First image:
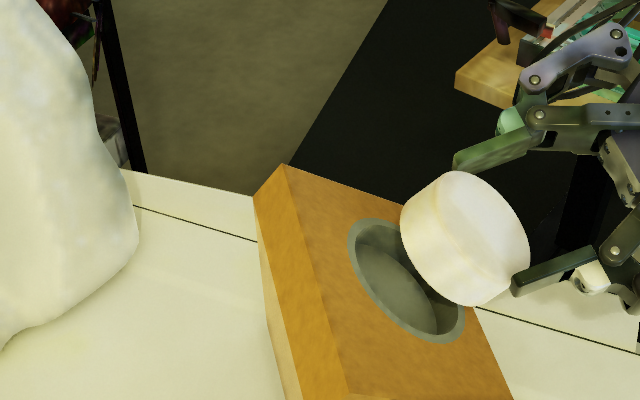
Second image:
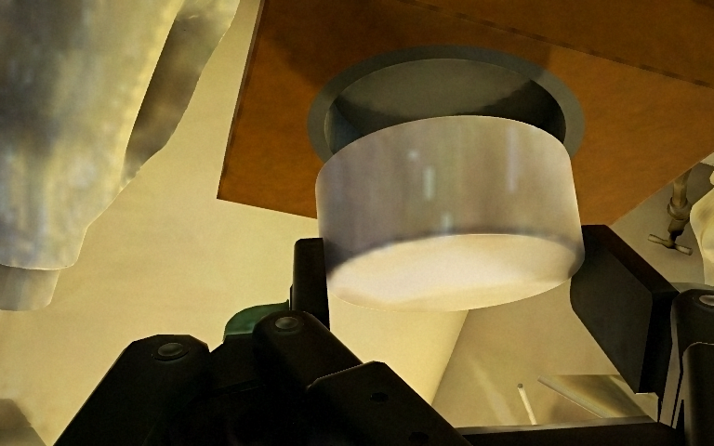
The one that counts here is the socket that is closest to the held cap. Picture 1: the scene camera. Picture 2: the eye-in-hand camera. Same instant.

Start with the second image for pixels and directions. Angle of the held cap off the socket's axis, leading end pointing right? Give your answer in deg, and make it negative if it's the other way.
-7
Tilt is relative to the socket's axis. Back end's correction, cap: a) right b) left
b
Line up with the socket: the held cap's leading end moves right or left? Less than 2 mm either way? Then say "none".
none
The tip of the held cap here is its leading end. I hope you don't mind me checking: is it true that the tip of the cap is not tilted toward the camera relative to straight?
No
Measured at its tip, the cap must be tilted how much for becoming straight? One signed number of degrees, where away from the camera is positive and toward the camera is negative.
+6°
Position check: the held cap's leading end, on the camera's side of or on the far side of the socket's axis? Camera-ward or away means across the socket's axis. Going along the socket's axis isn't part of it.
Camera's side
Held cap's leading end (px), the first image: [446, 250]
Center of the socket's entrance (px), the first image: [407, 277]
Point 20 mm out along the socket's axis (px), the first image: [435, 253]
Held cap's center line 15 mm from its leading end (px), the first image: [468, 235]
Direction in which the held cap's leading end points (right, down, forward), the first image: [-0.58, 0.52, 0.63]
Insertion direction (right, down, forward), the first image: [-0.59, 0.63, 0.51]
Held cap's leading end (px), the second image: [440, 177]
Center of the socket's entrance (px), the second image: [442, 138]
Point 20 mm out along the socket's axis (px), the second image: [441, 201]
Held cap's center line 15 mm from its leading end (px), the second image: [446, 233]
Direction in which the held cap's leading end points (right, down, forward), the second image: [-0.06, -0.92, 0.38]
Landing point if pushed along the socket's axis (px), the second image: [441, 112]
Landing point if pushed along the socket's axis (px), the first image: [420, 274]
